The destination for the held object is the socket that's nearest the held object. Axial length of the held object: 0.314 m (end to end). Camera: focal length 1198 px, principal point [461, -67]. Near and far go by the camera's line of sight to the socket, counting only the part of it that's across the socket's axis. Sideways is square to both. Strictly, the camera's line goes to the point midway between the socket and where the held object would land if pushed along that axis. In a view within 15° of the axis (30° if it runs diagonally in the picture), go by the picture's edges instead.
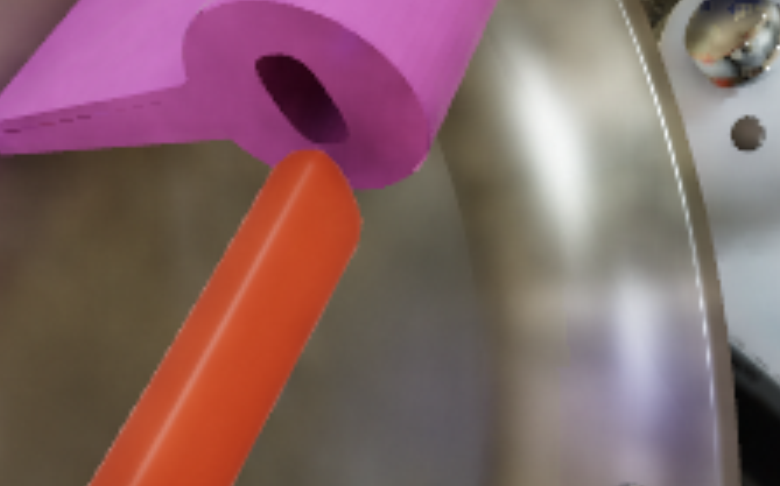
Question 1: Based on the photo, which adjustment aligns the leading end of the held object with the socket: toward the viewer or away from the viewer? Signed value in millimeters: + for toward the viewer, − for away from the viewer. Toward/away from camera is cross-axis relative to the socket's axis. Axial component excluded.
+2
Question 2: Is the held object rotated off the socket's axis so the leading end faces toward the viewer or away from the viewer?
away
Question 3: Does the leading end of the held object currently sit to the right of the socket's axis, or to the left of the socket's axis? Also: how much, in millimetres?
9 mm right
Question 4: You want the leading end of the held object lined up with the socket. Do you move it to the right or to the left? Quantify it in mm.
9 mm left
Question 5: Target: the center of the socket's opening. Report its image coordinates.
[302, 100]
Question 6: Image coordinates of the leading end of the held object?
[332, 176]
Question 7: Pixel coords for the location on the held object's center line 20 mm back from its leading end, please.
[272, 286]
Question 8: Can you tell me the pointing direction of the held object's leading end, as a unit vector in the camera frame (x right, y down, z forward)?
[0.30, -0.54, 0.79]
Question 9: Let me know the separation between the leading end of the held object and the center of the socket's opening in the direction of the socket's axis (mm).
7
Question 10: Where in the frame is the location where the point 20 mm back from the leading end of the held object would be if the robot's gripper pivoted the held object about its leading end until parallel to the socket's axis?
[270, 295]
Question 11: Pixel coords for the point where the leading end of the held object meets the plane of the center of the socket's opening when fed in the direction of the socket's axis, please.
[352, 139]
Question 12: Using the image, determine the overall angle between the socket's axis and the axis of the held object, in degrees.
6
